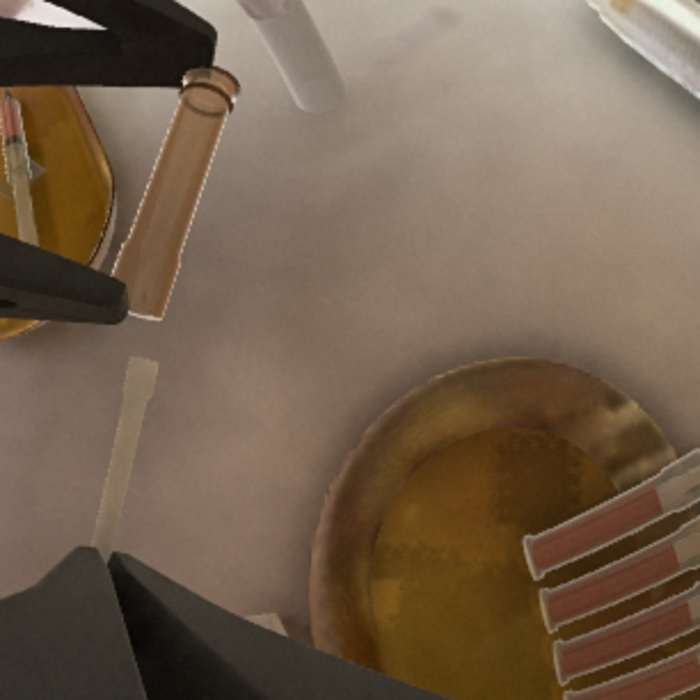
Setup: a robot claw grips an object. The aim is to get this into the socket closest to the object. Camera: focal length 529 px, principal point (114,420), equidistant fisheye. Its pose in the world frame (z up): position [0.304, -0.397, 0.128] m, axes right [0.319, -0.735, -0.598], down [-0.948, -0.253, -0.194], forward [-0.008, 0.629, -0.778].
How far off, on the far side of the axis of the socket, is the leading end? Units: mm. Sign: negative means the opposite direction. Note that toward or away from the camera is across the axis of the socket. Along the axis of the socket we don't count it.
-3.4
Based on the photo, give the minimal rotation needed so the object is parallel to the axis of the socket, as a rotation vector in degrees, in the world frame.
[0, 6, 0]
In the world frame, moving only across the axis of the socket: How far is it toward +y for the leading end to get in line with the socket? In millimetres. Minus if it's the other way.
5.0
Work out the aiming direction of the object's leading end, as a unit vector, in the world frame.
[0.99, 0.00, 0.16]
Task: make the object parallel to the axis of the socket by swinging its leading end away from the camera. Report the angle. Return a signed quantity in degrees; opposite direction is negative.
5
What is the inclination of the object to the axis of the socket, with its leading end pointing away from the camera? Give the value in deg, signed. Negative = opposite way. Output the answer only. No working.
-5
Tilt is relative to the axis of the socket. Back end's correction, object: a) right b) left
b
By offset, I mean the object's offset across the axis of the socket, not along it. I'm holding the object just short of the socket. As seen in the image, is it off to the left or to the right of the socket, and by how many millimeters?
To the right, 3.7 mm
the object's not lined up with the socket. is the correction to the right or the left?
to the left
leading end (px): (144,358)
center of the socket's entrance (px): (132,308)
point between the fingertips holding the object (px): (94,585)
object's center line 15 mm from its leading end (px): (121,461)
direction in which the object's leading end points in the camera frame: [0.21, -0.97, -0.13]
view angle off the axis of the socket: 81°
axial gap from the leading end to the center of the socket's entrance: 6.8 mm
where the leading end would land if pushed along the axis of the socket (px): (158,312)
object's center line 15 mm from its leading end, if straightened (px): (114,460)
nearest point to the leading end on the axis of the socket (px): (119,352)
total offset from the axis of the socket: 5.0 mm
